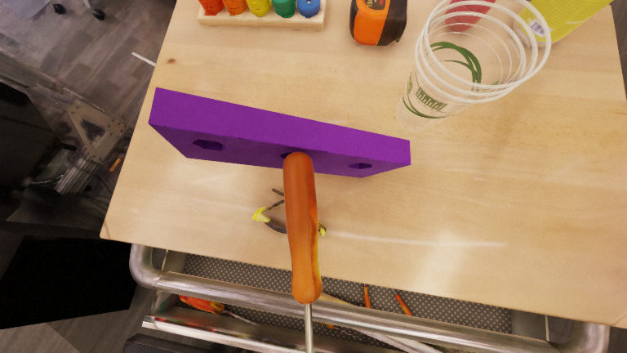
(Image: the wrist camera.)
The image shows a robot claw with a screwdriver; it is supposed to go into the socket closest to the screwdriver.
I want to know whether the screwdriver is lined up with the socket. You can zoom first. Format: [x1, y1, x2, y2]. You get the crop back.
[230, 120, 380, 270]
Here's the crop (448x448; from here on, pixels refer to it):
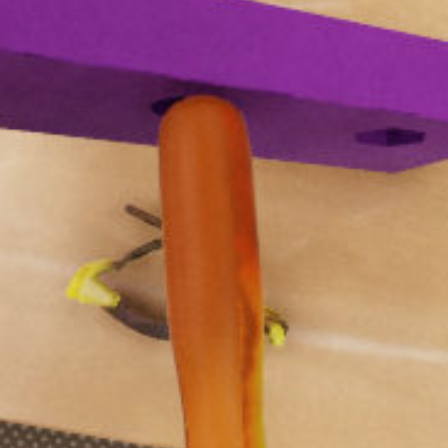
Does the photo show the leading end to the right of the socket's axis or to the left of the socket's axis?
right
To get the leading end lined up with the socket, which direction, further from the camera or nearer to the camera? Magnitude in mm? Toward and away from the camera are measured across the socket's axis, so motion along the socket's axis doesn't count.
Hard to tell from this view: somewhere between 9.0 mm further and 21.0 mm further. A closer look or another angle would help.
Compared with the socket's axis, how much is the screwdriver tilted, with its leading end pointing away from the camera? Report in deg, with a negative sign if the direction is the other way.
+2
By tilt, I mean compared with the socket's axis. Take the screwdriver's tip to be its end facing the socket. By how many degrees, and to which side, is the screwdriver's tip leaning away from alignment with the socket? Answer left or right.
6 degrees, left
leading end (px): (201, 99)
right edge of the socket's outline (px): (239, 114)
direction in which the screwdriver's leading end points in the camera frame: [-0.07, -0.98, 0.21]
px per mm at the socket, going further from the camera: 0.9
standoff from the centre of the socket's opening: 1.9 mm
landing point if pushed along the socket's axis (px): (201, 92)
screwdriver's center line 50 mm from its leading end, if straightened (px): (190, 283)
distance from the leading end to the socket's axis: 18.6 mm
